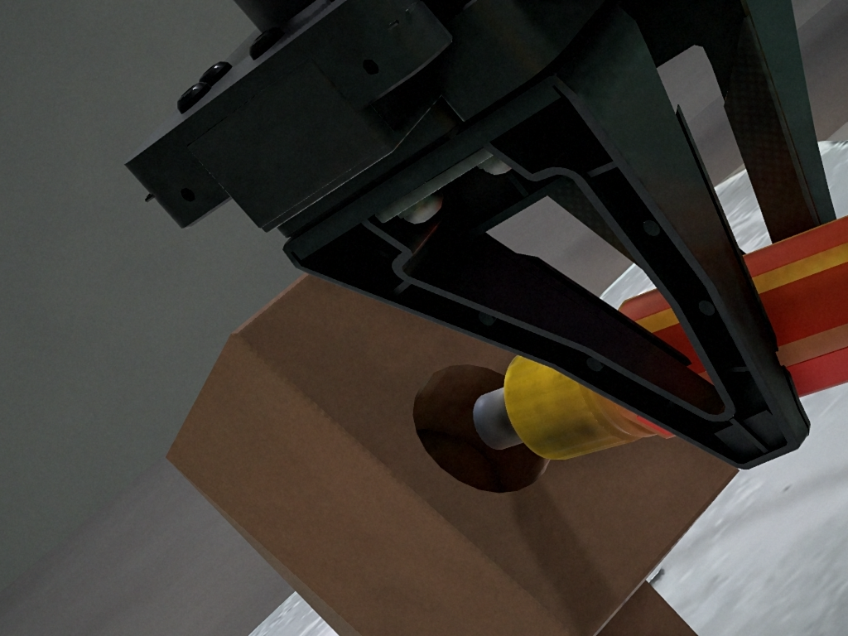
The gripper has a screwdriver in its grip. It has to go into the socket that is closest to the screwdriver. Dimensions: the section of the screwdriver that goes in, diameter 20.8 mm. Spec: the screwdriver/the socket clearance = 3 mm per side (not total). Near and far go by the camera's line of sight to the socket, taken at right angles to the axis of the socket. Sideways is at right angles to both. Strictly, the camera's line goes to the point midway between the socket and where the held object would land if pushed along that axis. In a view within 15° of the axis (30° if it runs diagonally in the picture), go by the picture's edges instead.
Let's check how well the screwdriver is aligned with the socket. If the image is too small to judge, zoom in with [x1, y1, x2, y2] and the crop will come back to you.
[370, 140, 830, 600]
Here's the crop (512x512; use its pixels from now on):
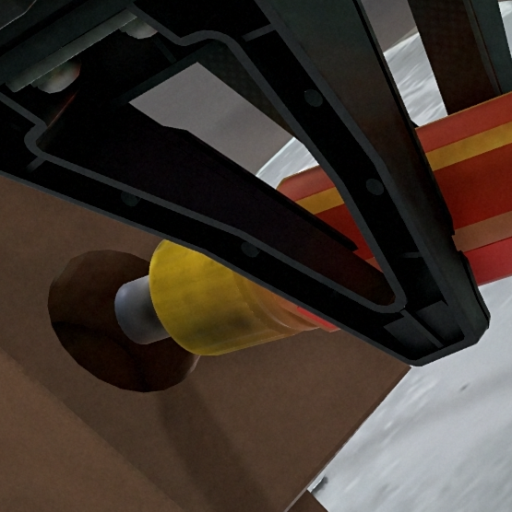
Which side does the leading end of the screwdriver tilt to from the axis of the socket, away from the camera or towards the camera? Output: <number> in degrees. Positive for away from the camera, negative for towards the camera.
1
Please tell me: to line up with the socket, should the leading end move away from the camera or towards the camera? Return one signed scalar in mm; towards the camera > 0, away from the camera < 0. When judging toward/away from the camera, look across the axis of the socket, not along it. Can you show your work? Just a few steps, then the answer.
Leading end at (134, 314), socket at (125, 319)
Gap along the axis ≈ 2.8 mm
Pushed straight in, it lands at (127, 323)
Its miss has a component of 2.1 px towards the camera
Scale that way ≈ 4.74 px/mm
Offset = 2.1 / 4.74 = 0.4 mm
=> -0.4
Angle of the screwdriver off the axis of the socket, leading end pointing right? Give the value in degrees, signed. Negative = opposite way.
-25
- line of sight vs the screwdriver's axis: 46°
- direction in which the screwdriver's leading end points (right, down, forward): [-0.66, 0.27, 0.70]
